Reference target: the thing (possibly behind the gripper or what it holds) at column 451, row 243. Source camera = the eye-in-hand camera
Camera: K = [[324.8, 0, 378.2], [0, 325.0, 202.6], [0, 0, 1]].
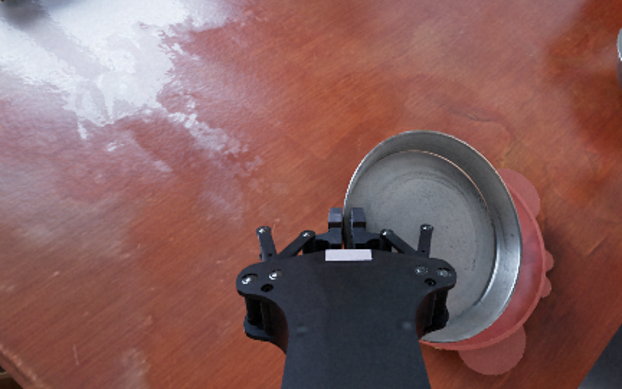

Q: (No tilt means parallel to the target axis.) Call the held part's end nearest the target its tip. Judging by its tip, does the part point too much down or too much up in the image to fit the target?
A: up
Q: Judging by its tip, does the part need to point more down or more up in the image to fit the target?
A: down
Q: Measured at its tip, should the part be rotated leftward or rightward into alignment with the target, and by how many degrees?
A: Rightward, 18°
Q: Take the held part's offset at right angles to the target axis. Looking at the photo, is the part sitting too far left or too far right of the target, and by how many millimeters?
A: Too far left, 26 mm
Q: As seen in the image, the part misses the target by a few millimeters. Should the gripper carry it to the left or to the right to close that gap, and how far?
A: To the right, 26 mm
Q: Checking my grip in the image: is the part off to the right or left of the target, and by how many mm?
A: Left, 26 mm
